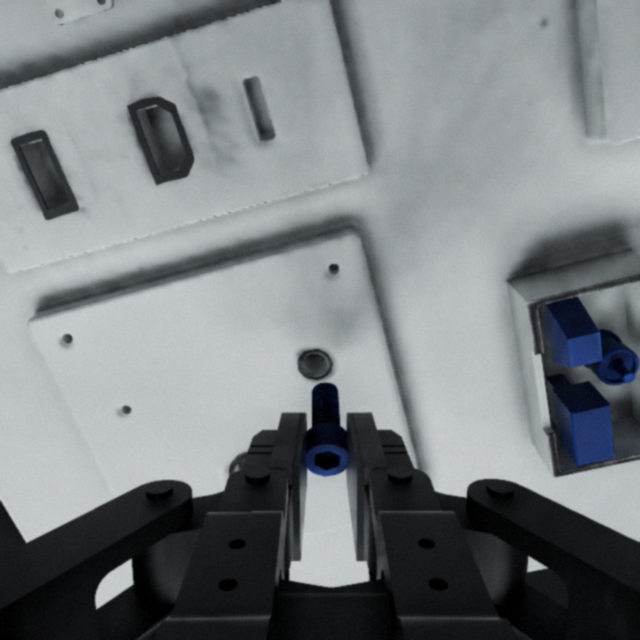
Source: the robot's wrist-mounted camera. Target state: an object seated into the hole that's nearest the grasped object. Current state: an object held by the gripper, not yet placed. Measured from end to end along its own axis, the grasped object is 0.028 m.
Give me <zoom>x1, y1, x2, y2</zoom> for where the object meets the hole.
<zoom>260, 320, 400, 460</zoom>
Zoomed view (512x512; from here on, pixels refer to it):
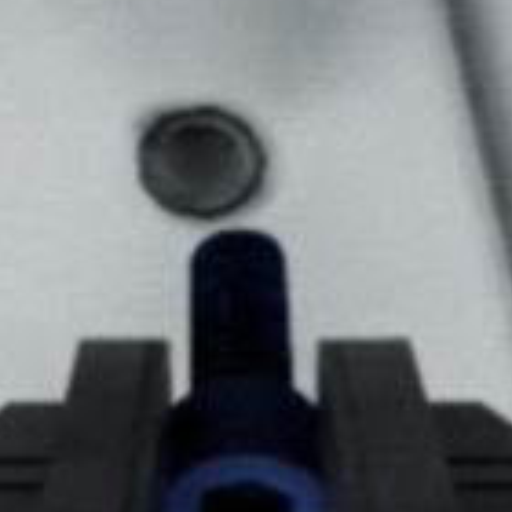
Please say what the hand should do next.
Swing the object's back end 11.7 degrees towards the camera, pivoting on its leading end. Shift the object 3.3 mm left and 1.6 mm towards the camera. Then slide it straight in.
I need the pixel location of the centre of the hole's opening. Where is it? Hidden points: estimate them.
[200, 163]
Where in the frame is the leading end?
[237, 260]
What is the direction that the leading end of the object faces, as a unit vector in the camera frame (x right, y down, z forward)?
[-0.02, -0.56, 0.83]
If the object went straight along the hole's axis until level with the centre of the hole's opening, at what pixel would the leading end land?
[236, 179]
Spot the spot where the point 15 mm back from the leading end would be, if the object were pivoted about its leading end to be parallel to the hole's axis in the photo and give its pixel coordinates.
[238, 356]
